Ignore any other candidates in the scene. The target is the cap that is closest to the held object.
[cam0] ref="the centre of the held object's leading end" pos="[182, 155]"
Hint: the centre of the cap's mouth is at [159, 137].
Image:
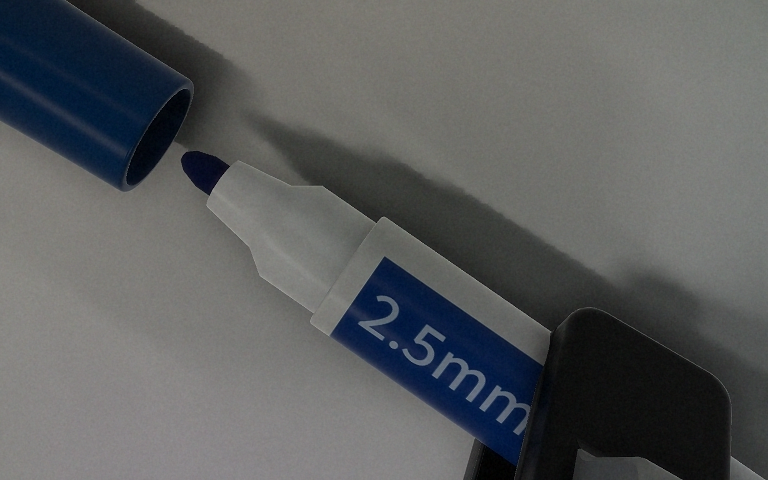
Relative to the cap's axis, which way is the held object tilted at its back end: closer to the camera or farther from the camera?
closer
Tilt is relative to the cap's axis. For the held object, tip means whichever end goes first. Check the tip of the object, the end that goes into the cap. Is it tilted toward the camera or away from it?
Away from it
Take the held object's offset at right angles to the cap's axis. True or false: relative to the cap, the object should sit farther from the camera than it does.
True
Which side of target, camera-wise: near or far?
Near.
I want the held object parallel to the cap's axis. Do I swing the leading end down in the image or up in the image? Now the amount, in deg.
down, 3°
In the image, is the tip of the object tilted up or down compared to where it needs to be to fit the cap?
up
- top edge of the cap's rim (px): [188, 90]
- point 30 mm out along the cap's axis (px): [366, 263]
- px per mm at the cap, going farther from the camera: 1.9
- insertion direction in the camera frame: [-0.85, -0.52, -0.03]
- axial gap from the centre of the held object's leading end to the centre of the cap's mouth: 4.2 mm
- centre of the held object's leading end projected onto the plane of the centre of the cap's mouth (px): [152, 137]
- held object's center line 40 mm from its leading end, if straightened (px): [464, 326]
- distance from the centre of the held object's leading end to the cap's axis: 2.8 mm
